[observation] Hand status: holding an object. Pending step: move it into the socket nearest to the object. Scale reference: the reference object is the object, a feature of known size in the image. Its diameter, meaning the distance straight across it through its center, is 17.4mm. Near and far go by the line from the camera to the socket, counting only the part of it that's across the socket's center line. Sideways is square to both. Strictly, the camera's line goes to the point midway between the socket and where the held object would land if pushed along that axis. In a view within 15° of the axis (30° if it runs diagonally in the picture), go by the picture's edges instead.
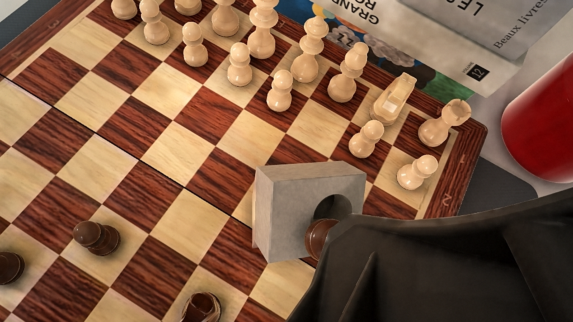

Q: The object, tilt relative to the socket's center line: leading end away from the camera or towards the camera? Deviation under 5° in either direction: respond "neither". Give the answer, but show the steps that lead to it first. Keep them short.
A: Leading end at x=323, y=239
10 mm back along its center line: x=334, y=242
If it were straight, that would be at x=335, y=252
The difference has a component of 5.8 px towards the camera
At about 2.0 px/mm, that's 5.8 / 2.0 = 2.9 mm
Its rear end leans asin(2.9 / 10) = 17° that way, so its leading end points away from the camera
Answer: Away

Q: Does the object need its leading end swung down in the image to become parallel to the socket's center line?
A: No
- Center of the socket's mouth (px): x=333, y=214
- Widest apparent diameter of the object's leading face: 43 px
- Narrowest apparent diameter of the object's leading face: 38 px
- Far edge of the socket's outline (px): x=345, y=226
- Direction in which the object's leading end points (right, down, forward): [-0.33, 0.12, 0.93]
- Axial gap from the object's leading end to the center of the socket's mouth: 6.3 mm
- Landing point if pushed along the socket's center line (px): x=316, y=232
